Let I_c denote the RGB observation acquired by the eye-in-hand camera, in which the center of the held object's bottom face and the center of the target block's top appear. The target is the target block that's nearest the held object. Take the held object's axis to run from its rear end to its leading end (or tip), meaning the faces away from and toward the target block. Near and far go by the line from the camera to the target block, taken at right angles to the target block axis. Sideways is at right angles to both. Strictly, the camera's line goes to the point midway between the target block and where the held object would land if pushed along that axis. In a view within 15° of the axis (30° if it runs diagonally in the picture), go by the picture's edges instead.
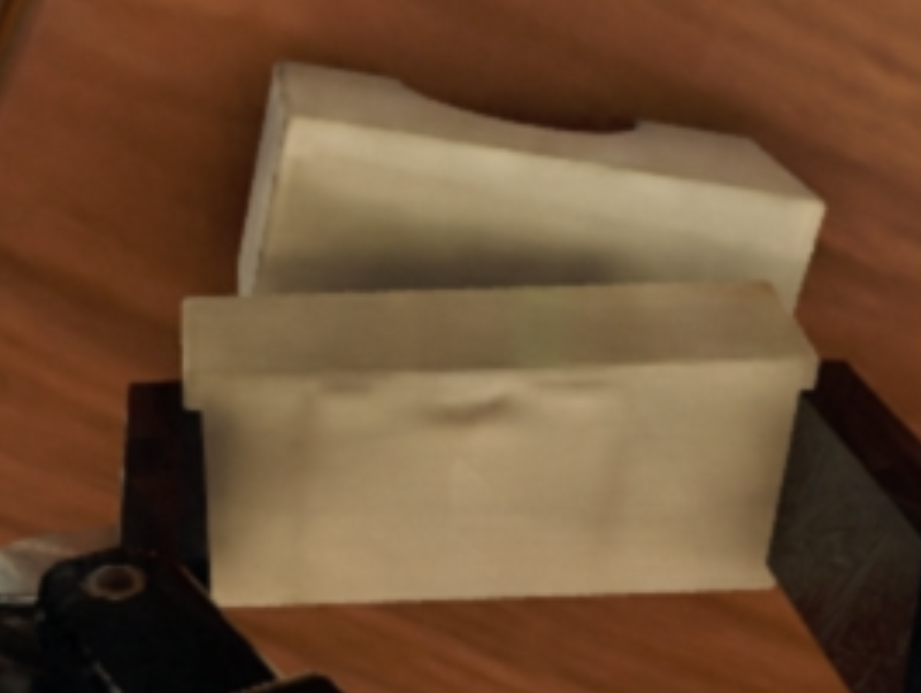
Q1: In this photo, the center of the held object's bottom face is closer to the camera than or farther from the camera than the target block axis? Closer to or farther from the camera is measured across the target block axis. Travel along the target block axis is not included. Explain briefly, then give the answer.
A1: Leading end at (470, 402), target block at (531, 278)
Gap along the axis ≈ 14.5 mm
Pushed straight on, it lands at (450, 350)
Its miss has a component of 32.5 px farther from the camera
Scale that way ≈ 8.16 px/mm
Offset = 32.5 / 8.16 = 4.0 mm
Final answer: farther

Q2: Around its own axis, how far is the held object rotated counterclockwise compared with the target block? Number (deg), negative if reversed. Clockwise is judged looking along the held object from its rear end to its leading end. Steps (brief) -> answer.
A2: Across its leading end, its midline runs from (185, 410) to (752, 393)
Matched to the target block, that would run from (189, 365) to (740, 437)
So it's rolled about 11° counterclockwise
Final answer: 11

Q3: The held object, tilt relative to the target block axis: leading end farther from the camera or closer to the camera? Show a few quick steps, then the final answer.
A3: If it were straight, the held object would be seen about 26° from end-on
It's seen about 36° from end-on
Its rear end leans 36 - 26 = 10° farther from the camera, so its leading end points closer to the camera
Final answer: closer
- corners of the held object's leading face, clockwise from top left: (181, 294), (773, 276), (733, 500), (189, 518)
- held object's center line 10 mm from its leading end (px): (485, 458)
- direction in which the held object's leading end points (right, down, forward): [-0.03, -0.52, 0.86]
